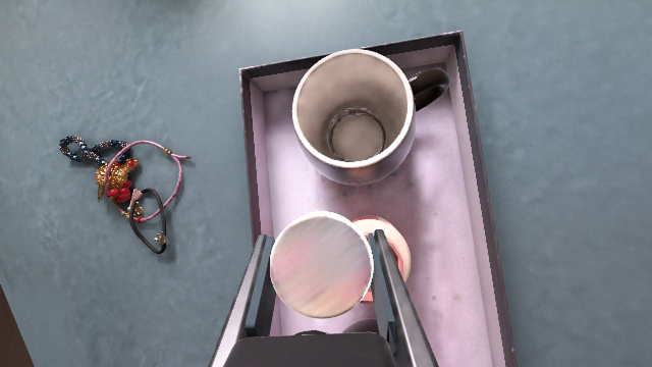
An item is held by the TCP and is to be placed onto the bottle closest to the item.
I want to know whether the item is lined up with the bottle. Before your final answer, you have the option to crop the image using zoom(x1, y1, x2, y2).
zoom(200, 90, 470, 360)
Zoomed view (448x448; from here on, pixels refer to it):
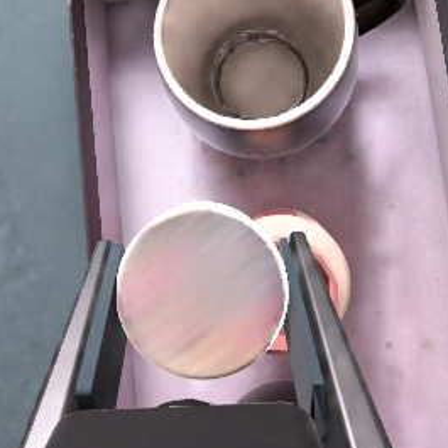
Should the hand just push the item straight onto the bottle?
No. Swing the item's rear end 9 degrees left, pivoting on its leading end. Move the item 20.8 mm right and 9.4 mm toward the bottom of the picture. Then push it straight on.
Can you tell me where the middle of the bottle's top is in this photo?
[281, 297]
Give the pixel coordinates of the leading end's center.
[203, 276]
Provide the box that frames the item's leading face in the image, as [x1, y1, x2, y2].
[129, 201, 277, 352]
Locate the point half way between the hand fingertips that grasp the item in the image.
[202, 269]
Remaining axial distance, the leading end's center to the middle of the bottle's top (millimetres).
Can't tell exactly from nearly end-on: probably 7 to 24 mm. A side view would help.
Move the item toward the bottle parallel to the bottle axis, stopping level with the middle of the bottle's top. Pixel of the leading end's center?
[214, 265]
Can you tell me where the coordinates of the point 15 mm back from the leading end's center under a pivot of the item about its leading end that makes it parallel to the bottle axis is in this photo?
[192, 287]
